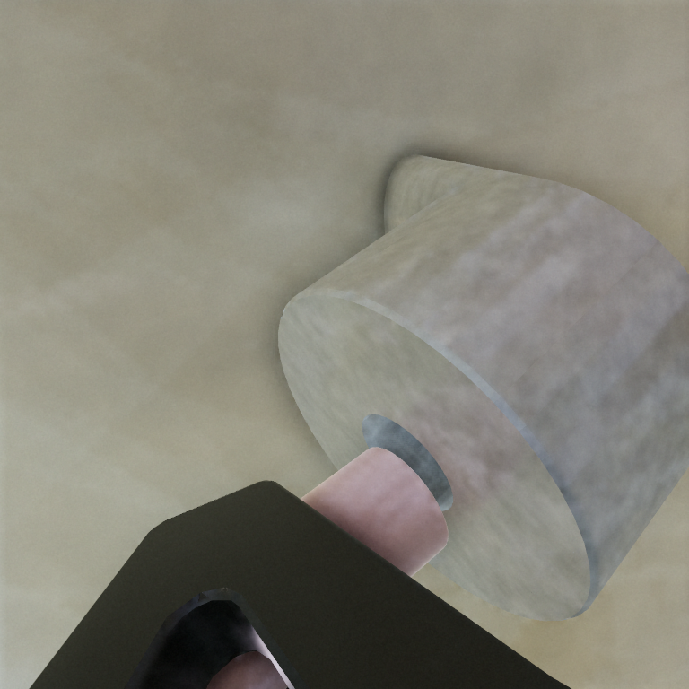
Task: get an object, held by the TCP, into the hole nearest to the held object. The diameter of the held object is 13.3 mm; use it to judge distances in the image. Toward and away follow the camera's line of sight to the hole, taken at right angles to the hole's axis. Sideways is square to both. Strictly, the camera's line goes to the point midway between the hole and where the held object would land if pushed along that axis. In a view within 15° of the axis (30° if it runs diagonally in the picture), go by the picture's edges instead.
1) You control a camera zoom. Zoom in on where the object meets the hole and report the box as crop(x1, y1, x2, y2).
crop(270, 380, 510, 620)
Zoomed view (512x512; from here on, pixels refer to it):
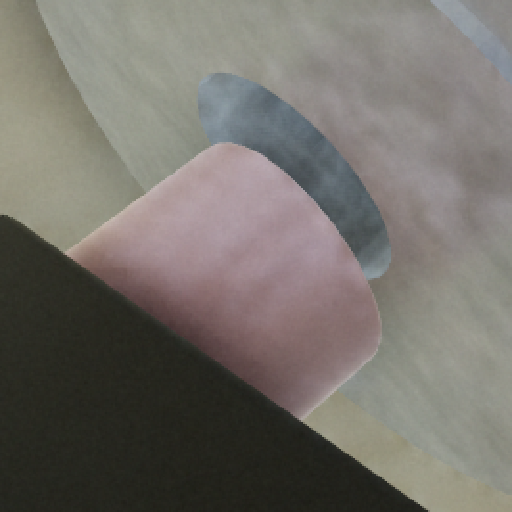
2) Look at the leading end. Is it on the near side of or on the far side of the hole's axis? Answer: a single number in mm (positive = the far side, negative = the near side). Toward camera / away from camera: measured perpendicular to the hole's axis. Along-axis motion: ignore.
-0.1
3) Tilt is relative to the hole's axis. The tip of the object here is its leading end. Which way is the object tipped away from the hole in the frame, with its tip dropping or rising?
dropping
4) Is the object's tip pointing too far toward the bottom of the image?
Yes
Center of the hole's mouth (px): (288, 176)
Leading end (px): (294, 244)
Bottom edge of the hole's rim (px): (382, 275)
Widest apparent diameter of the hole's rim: 265 px
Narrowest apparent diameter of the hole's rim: 98 px
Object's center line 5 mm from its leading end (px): (221, 303)
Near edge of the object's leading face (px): (330, 212)
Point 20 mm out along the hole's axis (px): (1, 451)
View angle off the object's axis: 69.7°
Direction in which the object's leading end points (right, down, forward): [0.78, -0.48, 0.40]
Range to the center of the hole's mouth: 6.7 cm
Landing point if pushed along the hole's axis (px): (325, 213)
